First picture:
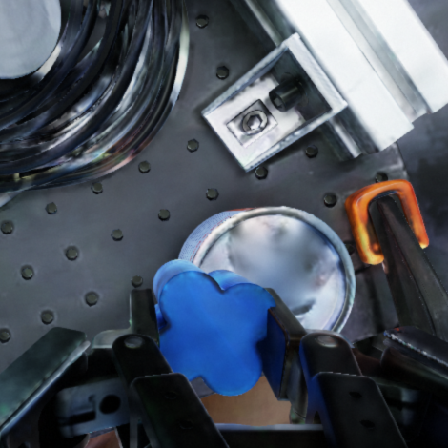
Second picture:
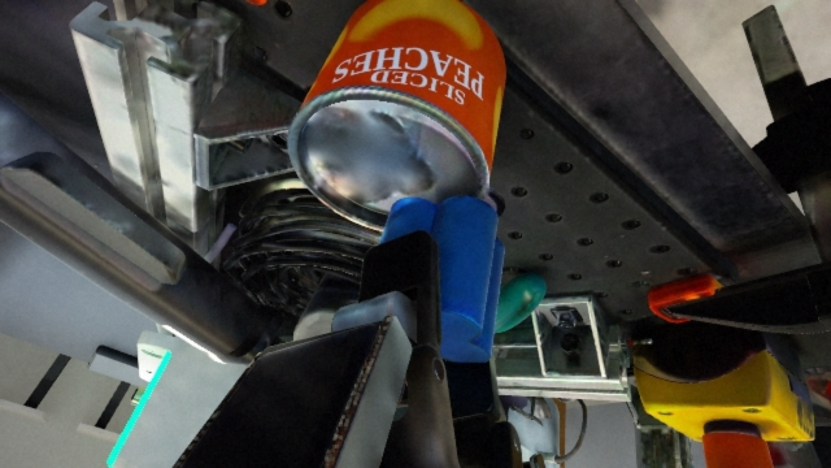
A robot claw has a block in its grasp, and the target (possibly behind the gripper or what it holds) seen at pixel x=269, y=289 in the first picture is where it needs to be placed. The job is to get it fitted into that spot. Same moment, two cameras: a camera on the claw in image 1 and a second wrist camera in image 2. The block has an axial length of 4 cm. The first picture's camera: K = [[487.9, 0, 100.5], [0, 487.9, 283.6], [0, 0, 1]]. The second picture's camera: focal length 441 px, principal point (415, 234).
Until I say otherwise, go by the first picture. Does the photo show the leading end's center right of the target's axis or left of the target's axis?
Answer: left
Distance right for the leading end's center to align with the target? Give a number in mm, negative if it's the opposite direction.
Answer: 29.3
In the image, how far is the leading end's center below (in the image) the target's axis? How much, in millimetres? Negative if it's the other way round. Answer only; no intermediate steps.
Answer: 8.3
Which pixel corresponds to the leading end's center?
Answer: (194, 310)
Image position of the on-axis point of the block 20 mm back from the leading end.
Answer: (202, 321)
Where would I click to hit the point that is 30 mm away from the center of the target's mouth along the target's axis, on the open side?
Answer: (295, 303)
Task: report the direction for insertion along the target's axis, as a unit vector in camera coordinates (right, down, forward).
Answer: [0.06, -0.14, 0.99]
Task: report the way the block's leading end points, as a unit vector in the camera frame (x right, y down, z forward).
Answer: [0.05, -0.14, 0.99]
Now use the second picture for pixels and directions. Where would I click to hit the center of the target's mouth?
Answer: (386, 175)
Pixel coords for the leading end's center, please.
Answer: (448, 231)
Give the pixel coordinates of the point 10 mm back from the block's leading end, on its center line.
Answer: (443, 254)
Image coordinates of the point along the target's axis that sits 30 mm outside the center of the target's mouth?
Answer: (359, 253)
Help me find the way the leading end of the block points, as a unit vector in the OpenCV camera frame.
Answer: [0.22, -0.79, 0.57]
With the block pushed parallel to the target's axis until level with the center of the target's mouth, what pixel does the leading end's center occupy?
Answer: (449, 227)
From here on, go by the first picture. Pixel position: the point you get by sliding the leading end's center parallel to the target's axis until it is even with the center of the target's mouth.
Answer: (193, 309)
